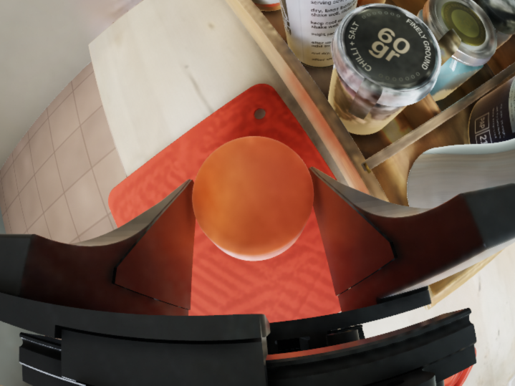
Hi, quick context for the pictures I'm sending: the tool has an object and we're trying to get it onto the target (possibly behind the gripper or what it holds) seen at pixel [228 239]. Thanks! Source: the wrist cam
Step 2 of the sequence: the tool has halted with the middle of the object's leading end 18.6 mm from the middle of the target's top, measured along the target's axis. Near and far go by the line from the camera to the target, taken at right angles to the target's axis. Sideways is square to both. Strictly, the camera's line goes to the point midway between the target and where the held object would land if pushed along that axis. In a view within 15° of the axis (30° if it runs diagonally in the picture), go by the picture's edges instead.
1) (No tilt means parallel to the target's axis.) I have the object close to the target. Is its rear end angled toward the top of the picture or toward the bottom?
Top
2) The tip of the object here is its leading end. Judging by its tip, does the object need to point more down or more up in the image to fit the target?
up
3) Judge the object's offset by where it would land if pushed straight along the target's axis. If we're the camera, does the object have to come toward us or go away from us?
away from us
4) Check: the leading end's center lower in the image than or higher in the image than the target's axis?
higher
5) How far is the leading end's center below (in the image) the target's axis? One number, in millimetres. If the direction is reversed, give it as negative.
-16.0
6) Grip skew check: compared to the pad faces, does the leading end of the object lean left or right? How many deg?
right, 2°
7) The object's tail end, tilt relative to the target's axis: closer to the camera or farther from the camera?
closer
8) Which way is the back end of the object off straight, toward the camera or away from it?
Toward the camera, by 11°.
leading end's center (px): [253, 206]
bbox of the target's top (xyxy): [103, 76, 394, 370]
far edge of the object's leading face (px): [203, 223]
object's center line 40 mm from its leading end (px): [247, 192]
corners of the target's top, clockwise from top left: [103, 195], [267, 76], [394, 280], [201, 370]
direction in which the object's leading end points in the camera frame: [0.06, 0.28, 0.96]
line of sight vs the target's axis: 19°
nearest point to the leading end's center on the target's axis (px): [220, 243]
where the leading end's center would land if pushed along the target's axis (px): [259, 205]
